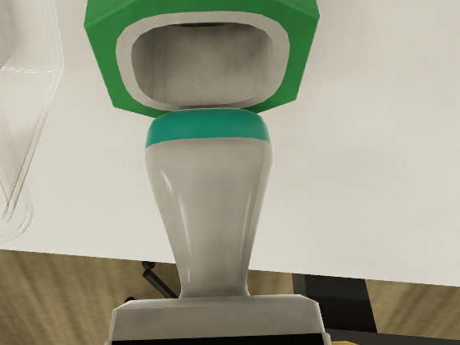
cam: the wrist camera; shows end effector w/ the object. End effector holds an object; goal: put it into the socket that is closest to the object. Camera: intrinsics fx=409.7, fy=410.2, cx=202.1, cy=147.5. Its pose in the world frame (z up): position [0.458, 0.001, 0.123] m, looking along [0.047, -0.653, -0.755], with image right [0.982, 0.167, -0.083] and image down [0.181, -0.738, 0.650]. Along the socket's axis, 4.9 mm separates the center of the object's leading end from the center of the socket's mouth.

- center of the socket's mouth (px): [203, 69]
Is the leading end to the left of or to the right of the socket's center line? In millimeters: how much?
0 mm
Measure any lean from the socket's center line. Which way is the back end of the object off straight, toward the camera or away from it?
Away from the camera, by 7.8°.
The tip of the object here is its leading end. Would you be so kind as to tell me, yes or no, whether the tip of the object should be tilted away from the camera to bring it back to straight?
Yes
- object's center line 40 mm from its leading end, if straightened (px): [214, 311]
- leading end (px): [206, 122]
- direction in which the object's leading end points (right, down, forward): [-0.03, -0.93, 0.38]
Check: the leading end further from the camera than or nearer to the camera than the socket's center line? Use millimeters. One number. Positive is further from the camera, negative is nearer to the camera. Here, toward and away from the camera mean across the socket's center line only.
+12
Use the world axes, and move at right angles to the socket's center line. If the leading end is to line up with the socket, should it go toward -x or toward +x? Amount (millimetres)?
-x, 2 mm
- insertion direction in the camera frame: [-0.03, -0.87, 0.50]
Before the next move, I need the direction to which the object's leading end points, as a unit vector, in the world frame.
[-0.18, 0.43, -0.88]
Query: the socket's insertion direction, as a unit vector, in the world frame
[-0.16, 0.31, -0.94]
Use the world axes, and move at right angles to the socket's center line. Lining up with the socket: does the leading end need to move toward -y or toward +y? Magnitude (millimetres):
+y, 11 mm
